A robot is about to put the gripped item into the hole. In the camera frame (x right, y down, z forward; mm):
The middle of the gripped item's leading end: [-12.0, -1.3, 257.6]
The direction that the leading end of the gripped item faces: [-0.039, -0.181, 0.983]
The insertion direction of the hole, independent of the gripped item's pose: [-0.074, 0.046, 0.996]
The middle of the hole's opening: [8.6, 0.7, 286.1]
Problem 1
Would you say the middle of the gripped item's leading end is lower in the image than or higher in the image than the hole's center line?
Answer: higher
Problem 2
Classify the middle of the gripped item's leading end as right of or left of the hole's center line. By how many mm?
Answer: left, 22.6 mm
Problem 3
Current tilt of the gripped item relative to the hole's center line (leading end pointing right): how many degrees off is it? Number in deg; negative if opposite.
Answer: 2
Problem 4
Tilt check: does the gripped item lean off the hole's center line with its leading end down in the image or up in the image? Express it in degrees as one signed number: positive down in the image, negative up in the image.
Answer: -13
